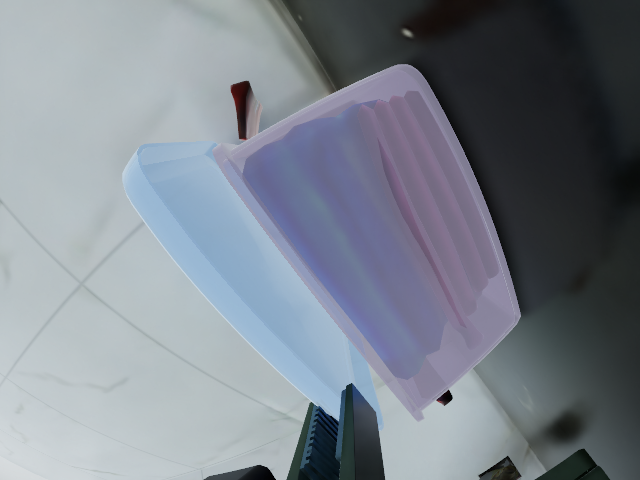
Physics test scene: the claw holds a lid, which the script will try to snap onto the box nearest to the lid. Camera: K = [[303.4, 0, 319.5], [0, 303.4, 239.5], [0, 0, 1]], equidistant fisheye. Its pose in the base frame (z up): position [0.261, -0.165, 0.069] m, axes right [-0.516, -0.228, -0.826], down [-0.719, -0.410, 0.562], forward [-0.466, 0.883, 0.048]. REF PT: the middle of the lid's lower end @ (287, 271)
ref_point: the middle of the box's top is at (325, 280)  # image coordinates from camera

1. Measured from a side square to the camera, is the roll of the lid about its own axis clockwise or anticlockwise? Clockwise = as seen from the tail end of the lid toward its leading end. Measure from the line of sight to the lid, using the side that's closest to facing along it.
Clockwise
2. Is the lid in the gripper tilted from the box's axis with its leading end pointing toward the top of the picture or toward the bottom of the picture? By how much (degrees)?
0°
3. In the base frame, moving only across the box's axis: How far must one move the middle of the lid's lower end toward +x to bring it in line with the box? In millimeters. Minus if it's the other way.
-16
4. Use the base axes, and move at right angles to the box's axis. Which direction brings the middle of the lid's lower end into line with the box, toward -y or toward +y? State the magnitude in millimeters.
7 mm -y
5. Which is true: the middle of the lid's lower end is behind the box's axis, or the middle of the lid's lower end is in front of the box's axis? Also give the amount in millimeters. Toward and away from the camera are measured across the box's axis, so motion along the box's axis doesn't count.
Can't tell exactly from this view: somewhere between 8 mm in front and 14 mm behind. I'd look again from closer, or from another side.
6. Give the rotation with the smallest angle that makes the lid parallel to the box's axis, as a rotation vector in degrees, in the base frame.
[5, 3, 0]
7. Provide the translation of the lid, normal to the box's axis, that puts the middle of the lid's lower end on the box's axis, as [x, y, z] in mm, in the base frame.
[-15.6, -7.2, 0.0]
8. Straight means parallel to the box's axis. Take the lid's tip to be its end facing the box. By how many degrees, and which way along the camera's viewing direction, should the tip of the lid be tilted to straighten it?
6° away from the camera
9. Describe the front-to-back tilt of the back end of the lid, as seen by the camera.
Leaning away from the camera
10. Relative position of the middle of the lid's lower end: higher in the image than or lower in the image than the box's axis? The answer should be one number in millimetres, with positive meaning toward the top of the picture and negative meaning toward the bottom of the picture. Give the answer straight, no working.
+17
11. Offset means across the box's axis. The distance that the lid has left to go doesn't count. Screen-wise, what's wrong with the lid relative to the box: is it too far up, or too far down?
It's too far up on the screen.
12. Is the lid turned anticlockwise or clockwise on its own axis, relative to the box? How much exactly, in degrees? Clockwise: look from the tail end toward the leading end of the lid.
2° anticlockwise
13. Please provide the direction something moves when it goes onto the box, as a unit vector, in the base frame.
[0.00, 0.00, -1.00]
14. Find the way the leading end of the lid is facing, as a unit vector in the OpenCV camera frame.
[0.82, -0.56, -0.15]
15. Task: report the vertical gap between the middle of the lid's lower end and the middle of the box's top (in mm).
16
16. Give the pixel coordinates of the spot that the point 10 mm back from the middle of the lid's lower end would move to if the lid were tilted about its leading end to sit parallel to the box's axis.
(274, 280)
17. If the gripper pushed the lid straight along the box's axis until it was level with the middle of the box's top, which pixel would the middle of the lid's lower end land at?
(309, 257)
